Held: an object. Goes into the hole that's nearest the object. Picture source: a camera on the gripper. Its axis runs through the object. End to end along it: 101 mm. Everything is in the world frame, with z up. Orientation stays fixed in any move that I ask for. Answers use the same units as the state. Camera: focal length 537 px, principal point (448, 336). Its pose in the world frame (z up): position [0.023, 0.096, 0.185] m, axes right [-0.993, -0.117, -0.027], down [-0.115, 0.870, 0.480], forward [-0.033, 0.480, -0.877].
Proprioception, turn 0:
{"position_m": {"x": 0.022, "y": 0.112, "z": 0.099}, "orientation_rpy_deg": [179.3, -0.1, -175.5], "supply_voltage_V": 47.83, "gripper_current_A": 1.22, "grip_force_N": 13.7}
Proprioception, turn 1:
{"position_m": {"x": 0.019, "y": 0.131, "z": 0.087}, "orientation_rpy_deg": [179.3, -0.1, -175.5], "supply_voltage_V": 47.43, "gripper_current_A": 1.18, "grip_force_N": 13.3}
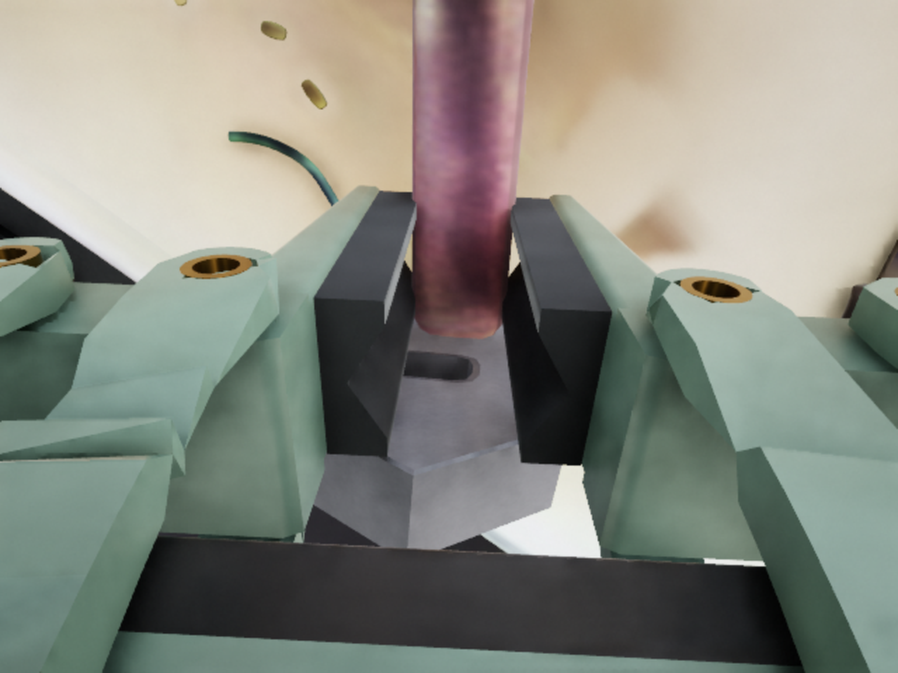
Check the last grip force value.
13.3 N

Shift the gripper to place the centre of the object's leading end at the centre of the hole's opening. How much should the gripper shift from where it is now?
{"x": 0.006, "y": 0.008, "z": 0.000}
